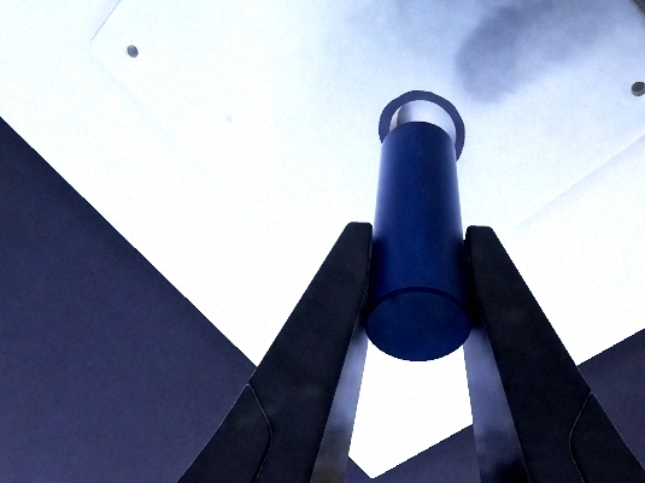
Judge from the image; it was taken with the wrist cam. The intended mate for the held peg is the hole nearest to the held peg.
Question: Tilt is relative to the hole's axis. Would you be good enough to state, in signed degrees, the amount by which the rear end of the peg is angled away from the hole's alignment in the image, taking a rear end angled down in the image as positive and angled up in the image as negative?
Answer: +12°
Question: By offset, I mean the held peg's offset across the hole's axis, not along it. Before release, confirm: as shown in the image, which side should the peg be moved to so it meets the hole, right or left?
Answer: Left
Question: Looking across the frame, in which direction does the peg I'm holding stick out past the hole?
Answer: To the right.
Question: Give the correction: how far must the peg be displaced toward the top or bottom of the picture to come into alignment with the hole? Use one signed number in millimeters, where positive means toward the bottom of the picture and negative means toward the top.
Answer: +2 mm
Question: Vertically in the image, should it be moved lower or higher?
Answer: Lower
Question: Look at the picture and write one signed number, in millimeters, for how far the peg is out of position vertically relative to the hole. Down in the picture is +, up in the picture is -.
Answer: -2 mm
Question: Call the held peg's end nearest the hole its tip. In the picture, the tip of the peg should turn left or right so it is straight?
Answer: right
